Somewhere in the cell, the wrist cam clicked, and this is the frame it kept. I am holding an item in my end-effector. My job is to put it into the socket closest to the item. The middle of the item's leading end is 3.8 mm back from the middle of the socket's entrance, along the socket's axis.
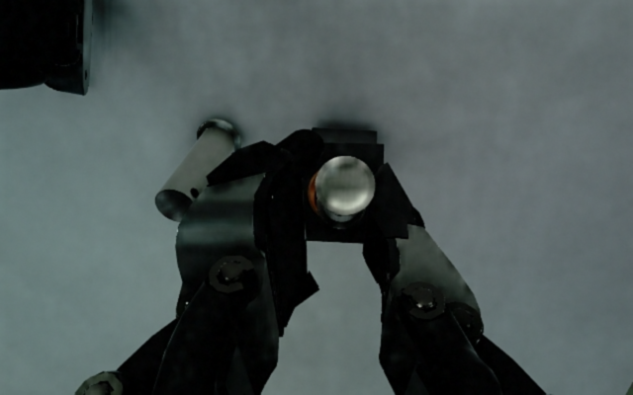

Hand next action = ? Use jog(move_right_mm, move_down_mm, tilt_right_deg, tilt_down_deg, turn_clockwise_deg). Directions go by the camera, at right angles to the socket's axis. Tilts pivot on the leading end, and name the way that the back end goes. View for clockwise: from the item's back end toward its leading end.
jog(-1.7, -4.8, -1, 0, 0)

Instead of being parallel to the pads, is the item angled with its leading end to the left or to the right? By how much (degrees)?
0°

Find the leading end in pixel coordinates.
[341, 204]

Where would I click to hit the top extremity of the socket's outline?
[337, 165]

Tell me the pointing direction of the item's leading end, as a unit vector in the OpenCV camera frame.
[0.05, 0.09, 1.00]

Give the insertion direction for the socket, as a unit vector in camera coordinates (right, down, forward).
[0.07, 0.09, 0.99]

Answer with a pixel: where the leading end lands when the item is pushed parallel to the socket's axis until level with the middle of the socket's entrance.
[341, 204]
